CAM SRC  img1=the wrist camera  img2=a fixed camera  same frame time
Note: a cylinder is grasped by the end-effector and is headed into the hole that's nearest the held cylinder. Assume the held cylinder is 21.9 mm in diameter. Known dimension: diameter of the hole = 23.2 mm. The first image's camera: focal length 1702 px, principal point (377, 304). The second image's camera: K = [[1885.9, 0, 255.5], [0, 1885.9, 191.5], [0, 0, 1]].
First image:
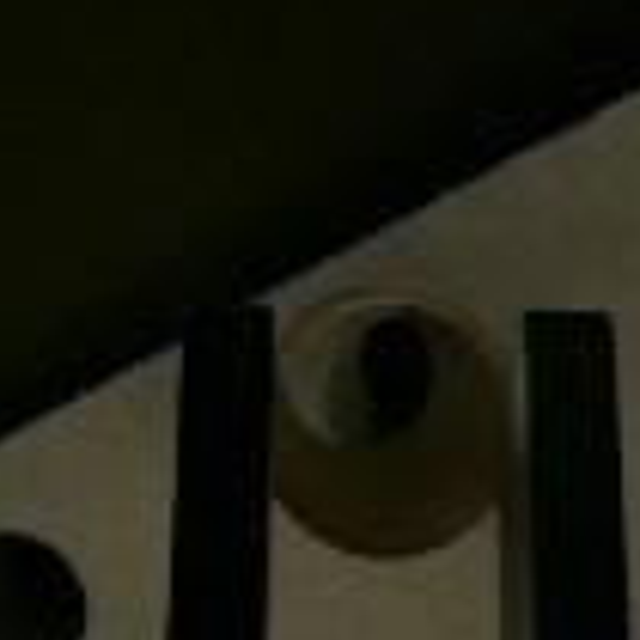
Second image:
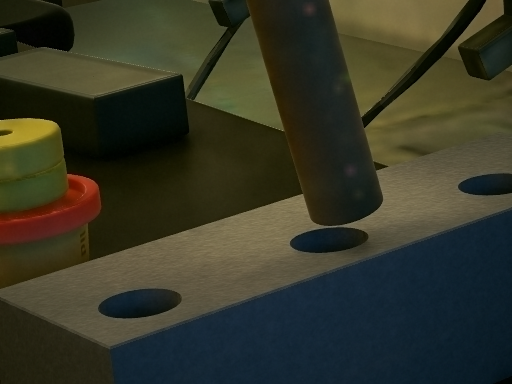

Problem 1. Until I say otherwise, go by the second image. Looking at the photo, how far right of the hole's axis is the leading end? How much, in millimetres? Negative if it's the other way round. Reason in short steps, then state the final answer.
Leading end at (346, 207), hole at (329, 239)
Gap along the axis ≈ 10.8 mm
Pushed straight in, it lands at (349, 242)
Its miss has a component of 20.5 px right
Scale that way ≈ 3.43 px/mm
Offset = 20.5 / 3.43 = 6.0 mm
Answer: 6.0
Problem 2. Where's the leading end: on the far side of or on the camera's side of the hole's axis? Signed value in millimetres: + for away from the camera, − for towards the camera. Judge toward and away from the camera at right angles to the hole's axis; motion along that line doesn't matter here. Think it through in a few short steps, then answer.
The second image: leading end at (346, 207), hole at (329, 239)
The first image: leading end at (357, 372), hole at (407, 400)
Let g be the gap along the axis, d the offset away from the second image's camera, and s the offset to the right in the second image
s ≈ 6.0 mm
In the second image it looks 8.8 mm out along the axis: 0.95 g + 0.31 d = 8.8
In the first image it looks 0.8 mm out along the axis: 0.22 g + 0.87 d + 0.44 s = 0.8
Solving: g = 10.8 mm, d = -4.9 mm
Answer: -4.9
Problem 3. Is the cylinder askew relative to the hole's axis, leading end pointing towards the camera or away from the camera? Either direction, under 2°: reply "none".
away
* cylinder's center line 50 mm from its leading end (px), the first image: (372, 397)
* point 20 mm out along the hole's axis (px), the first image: (388, 428)
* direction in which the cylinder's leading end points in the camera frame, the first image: [-0.04, -0.01, 1.00]
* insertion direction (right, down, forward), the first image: [0.14, -0.12, 0.98]
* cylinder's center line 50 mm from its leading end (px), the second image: (301, 50)
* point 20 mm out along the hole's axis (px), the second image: (322, 174)
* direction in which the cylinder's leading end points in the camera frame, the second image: [0.27, 0.88, 0.40]
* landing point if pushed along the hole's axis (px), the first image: (369, 359)
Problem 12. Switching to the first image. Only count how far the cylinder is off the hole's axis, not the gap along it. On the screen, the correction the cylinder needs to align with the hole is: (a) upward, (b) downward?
(b) downward
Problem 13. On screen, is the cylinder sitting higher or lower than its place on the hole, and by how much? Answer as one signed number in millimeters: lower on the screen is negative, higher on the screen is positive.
+5.5 mm
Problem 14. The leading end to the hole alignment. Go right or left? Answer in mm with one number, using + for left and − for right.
-5.3
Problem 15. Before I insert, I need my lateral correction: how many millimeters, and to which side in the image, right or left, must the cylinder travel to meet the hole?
5.3 mm, right
